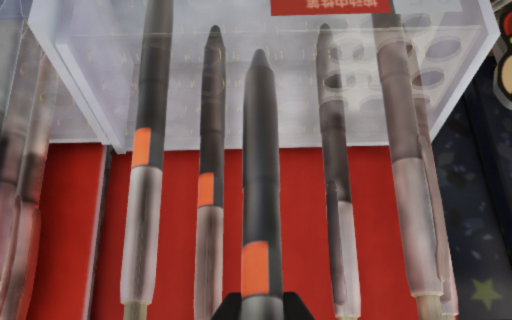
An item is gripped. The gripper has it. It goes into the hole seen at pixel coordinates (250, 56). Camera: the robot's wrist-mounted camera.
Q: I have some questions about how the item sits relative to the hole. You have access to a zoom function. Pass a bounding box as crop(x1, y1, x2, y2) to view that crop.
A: crop(200, 0, 330, 130)
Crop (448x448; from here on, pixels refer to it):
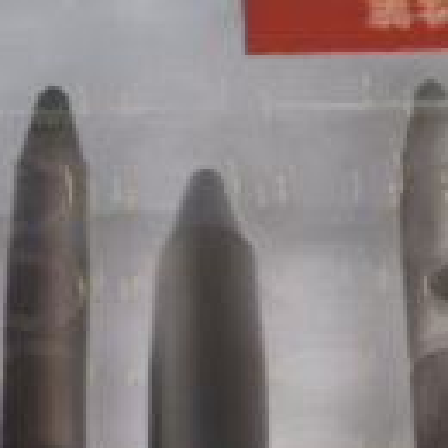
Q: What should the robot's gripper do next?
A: Swing the item's tail end 10° further from the camera, pivoting on its leading end. Shift the item 3.2 mm to the left and 5.2 mm further from the camera. Then guide it straight in.
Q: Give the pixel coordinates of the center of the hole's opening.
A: [175, 193]
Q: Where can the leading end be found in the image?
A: [205, 177]
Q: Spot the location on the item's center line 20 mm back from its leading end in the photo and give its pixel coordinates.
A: [207, 316]
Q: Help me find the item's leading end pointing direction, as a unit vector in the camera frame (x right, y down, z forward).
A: [0.00, -0.79, 0.61]
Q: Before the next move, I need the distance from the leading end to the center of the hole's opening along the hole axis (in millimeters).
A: 2.6
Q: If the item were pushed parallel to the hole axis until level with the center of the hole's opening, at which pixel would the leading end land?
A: [205, 157]
